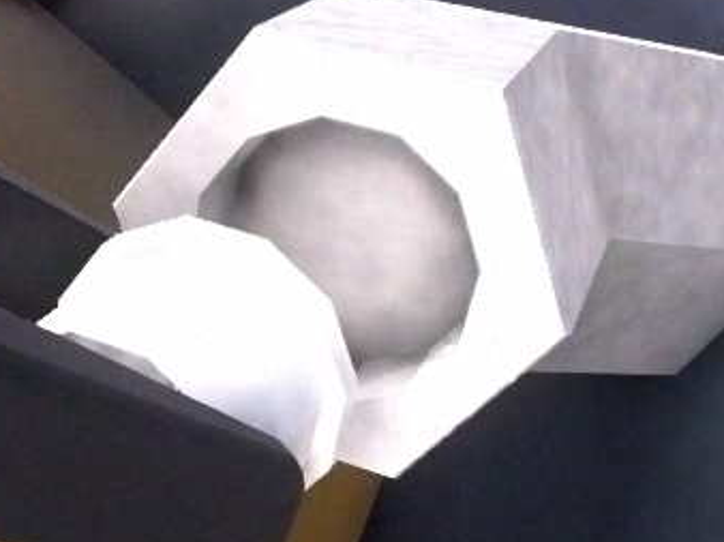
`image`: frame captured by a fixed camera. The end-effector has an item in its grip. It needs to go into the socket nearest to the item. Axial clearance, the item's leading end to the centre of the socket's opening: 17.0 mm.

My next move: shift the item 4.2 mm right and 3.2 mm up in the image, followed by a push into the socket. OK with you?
Not yet. Tilt the item's rear end 3.5° right and 3.3° up in the image, pivoting on its leading end. Then make that move, and push it straight in.
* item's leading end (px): (205, 369)
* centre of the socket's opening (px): (327, 267)
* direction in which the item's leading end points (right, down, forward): [0.47, -0.46, 0.75]
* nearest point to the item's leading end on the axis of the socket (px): (260, 338)
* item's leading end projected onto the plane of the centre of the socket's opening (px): (276, 296)
